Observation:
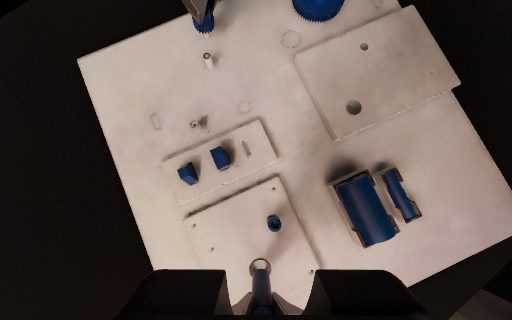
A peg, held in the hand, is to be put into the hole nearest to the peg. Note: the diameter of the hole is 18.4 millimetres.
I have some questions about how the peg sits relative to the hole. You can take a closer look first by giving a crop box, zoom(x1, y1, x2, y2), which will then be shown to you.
zoom(220, 210, 330, 320)
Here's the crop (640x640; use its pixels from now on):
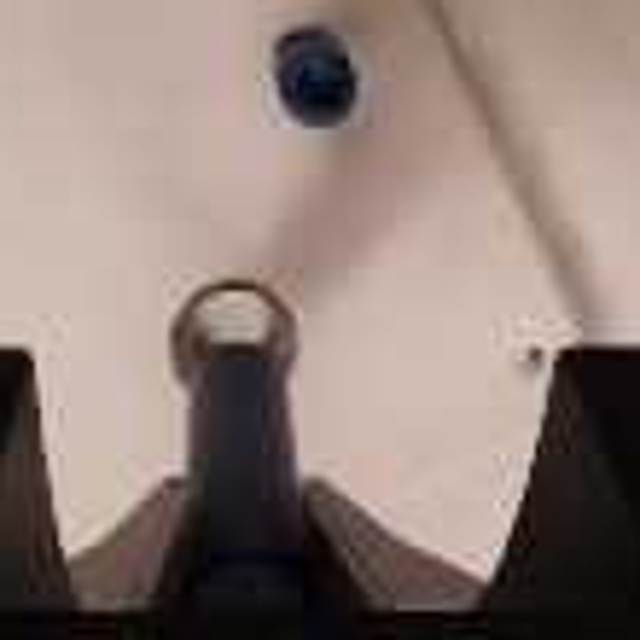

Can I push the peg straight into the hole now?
No. Shift the peg 1.9 mm away from the camera. Then push it straight in.

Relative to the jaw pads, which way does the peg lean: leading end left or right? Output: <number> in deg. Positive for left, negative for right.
0
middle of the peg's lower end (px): (238, 392)
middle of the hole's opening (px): (235, 346)
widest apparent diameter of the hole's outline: 114 px
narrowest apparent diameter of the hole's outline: 107 px
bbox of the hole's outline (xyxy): [182, 290, 289, 404]
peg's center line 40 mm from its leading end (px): (245, 572)
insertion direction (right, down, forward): [0.00, 0.11, 0.99]
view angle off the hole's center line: 24 deg
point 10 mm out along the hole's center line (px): (236, 376)
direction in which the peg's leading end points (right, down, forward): [0.01, 0.11, 0.99]
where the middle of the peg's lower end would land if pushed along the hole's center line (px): (235, 335)
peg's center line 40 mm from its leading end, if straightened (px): (246, 569)
